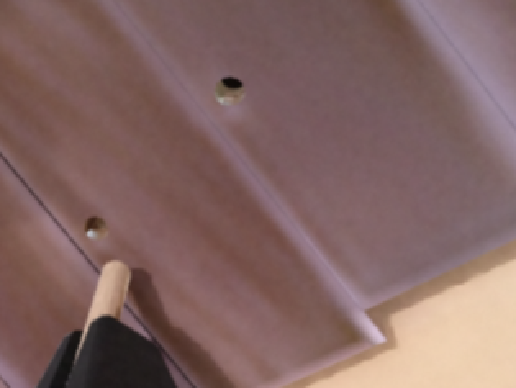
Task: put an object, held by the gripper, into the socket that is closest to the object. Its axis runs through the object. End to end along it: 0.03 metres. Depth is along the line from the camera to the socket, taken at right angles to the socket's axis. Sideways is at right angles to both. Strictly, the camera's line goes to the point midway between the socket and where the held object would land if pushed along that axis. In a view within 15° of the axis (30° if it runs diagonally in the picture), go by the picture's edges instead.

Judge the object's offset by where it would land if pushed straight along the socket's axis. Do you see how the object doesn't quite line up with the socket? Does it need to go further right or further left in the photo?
It needs to go further left.

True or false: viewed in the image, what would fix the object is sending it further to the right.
False

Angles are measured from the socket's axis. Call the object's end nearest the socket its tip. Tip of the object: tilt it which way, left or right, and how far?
6° to the right

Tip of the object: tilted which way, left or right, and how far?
6° to the left

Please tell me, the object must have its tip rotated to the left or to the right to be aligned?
To the right.

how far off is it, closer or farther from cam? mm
farther, 1 mm

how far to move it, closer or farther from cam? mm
closer, 1 mm

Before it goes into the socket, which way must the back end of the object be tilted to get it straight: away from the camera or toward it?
The back end must be tilted 7° toward the camera.

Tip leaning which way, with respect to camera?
Toward the camera.

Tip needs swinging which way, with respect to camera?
Away from the camera.
